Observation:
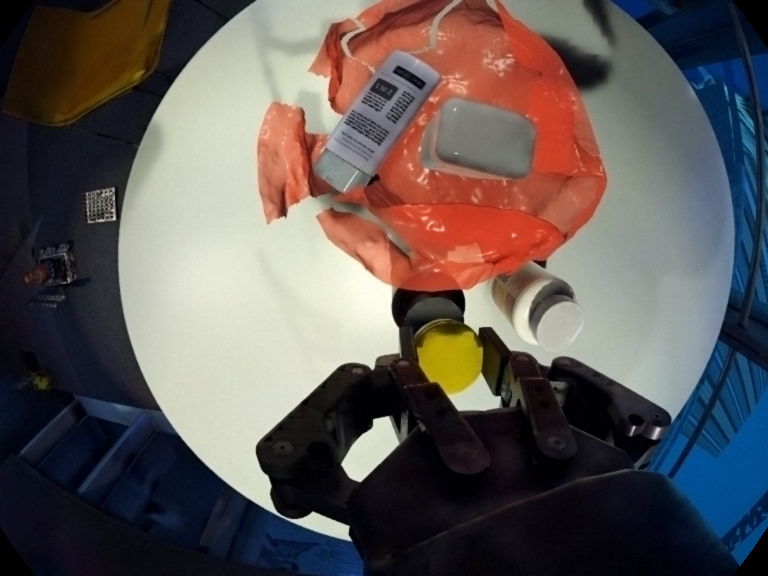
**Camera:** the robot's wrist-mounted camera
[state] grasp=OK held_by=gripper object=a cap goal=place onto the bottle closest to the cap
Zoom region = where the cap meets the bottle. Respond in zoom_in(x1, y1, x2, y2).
zoom_in(340, 280, 480, 420)
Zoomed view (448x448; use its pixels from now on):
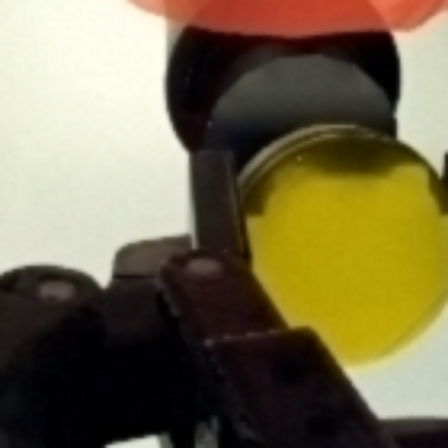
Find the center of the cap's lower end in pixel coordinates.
(331, 236)
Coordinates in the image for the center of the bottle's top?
(302, 148)
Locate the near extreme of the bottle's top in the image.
(275, 60)
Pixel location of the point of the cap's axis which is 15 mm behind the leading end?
(348, 256)
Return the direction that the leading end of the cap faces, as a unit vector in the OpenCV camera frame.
[0.00, 0.00, 1.00]
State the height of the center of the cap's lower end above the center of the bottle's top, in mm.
12.7 mm
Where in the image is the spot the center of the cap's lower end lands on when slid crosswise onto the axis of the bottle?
(312, 180)
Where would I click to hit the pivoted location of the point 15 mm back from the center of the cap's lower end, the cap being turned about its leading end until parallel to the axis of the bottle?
(345, 283)
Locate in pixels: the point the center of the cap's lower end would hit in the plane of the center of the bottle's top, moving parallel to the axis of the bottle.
(321, 201)
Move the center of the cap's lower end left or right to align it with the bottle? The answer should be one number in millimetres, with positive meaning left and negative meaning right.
0.5
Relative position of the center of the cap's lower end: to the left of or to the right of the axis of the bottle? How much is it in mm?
Right, 0.5 mm
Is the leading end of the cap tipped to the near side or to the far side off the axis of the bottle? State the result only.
Far side
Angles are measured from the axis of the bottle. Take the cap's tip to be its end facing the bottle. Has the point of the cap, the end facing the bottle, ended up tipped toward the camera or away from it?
Away from it
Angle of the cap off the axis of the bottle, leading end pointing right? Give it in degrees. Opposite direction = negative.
-7
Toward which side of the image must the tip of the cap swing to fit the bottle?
Right
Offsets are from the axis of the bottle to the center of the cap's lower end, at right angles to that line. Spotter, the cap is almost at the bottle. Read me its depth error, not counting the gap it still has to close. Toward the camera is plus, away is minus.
-11.9 mm
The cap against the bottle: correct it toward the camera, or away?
toward the camera
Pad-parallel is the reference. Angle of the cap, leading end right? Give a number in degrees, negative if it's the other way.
0
